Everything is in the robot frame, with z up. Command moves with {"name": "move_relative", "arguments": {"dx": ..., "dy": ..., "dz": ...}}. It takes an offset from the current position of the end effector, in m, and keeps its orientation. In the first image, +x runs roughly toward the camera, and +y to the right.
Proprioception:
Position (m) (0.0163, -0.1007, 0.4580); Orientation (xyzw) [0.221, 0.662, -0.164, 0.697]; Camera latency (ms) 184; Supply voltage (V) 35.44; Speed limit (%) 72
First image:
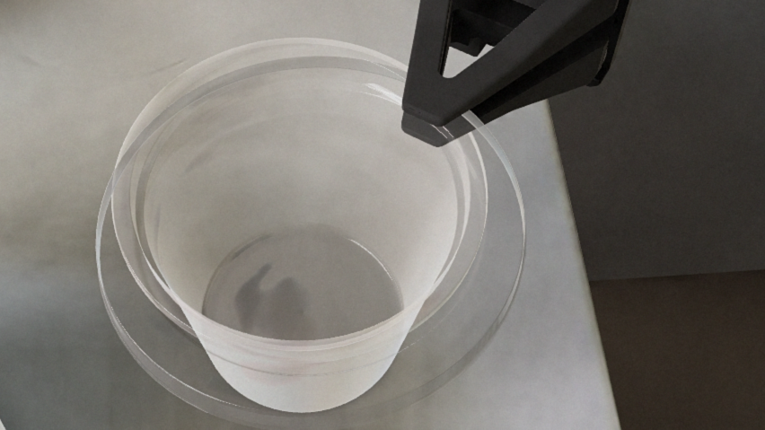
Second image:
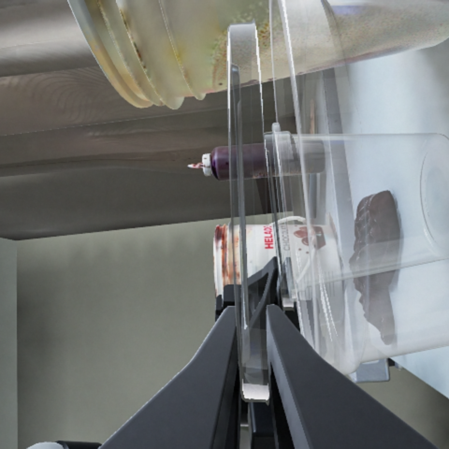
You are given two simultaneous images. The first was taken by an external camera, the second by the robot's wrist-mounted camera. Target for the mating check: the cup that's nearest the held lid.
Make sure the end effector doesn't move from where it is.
{"name": "move_relative", "arguments": {"dx": 0.0000, "dy": 0.0000, "dz": 0.0000}}
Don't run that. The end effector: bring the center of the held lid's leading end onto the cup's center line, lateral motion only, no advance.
{"name": "move_relative", "arguments": {"dx": -0.0223, "dy": -0.0038, "dz": 0.0000}}
